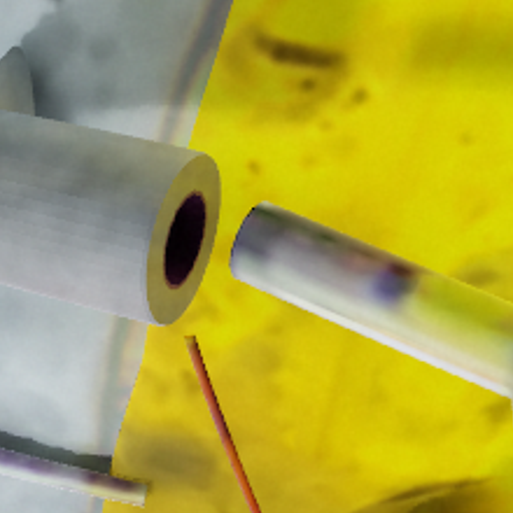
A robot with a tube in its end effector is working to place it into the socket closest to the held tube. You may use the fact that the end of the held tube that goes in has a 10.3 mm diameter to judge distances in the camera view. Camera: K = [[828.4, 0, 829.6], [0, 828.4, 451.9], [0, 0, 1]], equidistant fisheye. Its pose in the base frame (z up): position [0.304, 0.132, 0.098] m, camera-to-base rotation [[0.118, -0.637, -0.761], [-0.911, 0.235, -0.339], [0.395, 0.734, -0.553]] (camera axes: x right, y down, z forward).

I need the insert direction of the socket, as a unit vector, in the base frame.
[0.34, 0.89, -0.30]
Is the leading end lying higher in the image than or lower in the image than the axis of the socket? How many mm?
2 mm higher
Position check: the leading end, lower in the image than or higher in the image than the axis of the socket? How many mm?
2 mm higher
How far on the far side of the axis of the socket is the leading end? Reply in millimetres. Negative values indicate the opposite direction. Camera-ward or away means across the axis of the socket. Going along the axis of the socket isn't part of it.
+2
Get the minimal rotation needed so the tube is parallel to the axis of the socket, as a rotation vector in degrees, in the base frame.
[5, 0, 6]
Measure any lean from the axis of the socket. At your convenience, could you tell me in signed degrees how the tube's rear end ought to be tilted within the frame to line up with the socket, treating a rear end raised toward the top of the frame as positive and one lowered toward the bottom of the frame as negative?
+8.3°
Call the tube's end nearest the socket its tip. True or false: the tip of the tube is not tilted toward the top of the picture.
False
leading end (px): (246, 237)
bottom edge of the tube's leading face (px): (231, 276)
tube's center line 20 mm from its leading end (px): (386, 297)
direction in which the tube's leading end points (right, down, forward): [-0.84, -0.36, -0.40]
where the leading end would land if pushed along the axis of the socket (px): (196, 225)
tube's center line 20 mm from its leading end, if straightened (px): (394, 274)
